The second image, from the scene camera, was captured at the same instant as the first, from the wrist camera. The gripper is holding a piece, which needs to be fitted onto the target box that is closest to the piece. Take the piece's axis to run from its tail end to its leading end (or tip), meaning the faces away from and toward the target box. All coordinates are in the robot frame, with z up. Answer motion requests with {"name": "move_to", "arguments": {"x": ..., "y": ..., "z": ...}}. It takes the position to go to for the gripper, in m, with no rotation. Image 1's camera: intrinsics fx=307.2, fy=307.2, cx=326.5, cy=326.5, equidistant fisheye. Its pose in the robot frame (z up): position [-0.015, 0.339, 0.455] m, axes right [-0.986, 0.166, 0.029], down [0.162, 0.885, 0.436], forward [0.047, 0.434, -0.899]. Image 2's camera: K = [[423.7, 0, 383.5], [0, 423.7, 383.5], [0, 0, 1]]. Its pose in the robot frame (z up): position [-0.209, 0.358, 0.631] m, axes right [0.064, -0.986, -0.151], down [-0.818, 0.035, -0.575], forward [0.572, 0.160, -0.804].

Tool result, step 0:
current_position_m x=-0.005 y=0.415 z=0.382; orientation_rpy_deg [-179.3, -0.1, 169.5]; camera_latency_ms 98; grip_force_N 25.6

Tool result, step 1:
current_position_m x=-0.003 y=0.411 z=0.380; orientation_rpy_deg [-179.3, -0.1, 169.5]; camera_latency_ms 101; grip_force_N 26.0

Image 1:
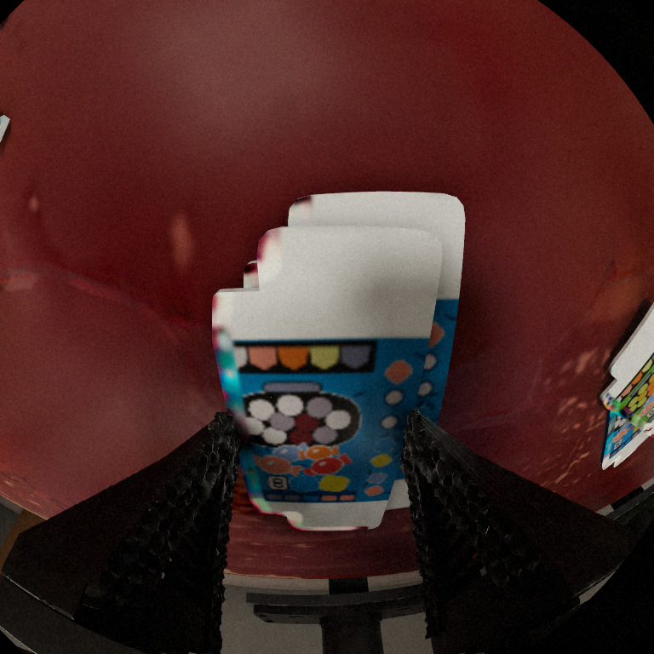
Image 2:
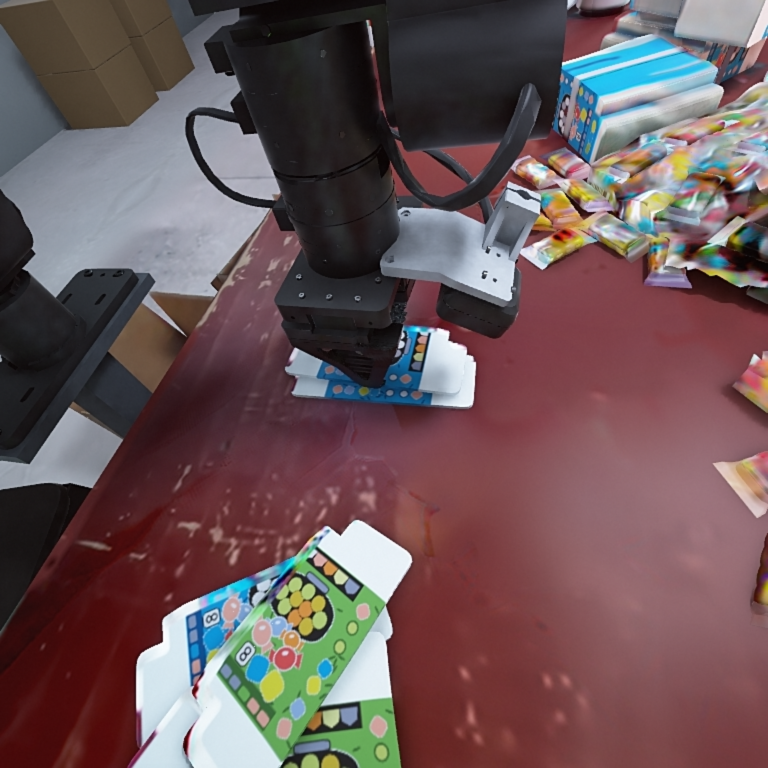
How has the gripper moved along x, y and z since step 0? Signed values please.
x=0.002 y=-0.004 z=-0.002

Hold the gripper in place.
{"name": "move_to", "arguments": {"x": -0.003, "y": 0.411, "z": 0.380}}
